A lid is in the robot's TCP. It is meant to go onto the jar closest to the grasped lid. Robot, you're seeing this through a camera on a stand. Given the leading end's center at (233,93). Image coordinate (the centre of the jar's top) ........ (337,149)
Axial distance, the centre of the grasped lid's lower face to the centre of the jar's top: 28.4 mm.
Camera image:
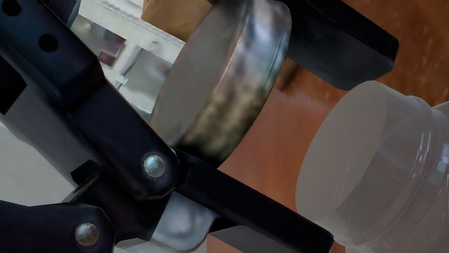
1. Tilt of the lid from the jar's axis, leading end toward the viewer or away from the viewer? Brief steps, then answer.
Leading end at (233,93)
10 mm back along its center line: (195,71)
If it were straight, that would be at (194,72)
The difference has a component of 0.5 px toward the viewer
At about 0.85 px/mm, that's 0.5 / 0.85 = 0.6 mm
Its back end leans asin(0.6 / 10) = 3° that way, so its leading end points away from the viewer
Answer: Away
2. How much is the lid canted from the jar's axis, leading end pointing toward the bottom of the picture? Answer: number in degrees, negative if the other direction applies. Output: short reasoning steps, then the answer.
Leading end at (233,93)
10 mm back along its center line: (195,71)
If it were straight, that would be at (194,72)
The difference has a component of 1.3 px toward the top of the picture
At about 4.54 px/mm, that's 1.3 / 4.54 = 0.3 mm
Its back end leans asin(0.3 / 10) = 2° that way, so its leading end points toward the bottom of the picture
Answer: 2
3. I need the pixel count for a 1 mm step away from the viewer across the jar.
1.6
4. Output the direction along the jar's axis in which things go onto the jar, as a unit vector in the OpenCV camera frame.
[0.87, 0.43, 0.25]
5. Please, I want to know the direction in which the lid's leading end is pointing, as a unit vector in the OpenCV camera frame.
[0.84, 0.44, 0.31]
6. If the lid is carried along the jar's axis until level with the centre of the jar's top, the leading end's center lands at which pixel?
(337,148)
